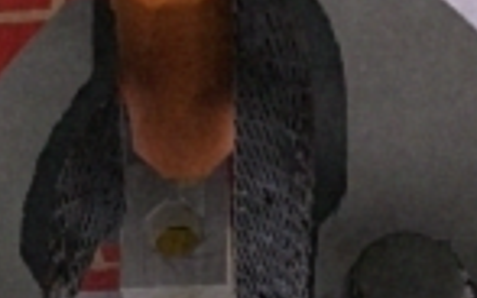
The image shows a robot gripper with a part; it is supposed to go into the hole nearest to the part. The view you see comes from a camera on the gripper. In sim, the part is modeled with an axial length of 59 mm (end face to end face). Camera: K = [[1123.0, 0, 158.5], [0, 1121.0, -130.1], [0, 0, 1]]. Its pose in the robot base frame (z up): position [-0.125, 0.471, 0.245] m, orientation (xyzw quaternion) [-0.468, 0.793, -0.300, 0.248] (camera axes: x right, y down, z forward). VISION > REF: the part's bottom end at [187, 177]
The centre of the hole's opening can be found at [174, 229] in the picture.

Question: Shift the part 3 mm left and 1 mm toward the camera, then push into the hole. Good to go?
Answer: Not yet. Tilt the part's rear end 2 degrees left and 8 degrees away from the camera, pivoting on its lower end. Then make that move, and guide it straight in.
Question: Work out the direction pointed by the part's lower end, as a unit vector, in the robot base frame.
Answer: [0.15, -0.01, -0.99]
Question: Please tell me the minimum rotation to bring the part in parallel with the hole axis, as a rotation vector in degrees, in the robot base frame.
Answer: [0, 9, 0]
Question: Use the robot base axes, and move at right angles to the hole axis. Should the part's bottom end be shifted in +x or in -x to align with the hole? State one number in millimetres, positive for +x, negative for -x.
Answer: 0
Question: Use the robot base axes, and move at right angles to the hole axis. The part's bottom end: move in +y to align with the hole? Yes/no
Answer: yes
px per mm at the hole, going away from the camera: 6.2
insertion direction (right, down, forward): [0.11, 0.71, 0.70]
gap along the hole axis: 12 mm
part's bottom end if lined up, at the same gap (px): [165, 189]
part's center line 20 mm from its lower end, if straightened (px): [173, 98]
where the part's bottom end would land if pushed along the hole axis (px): [195, 217]
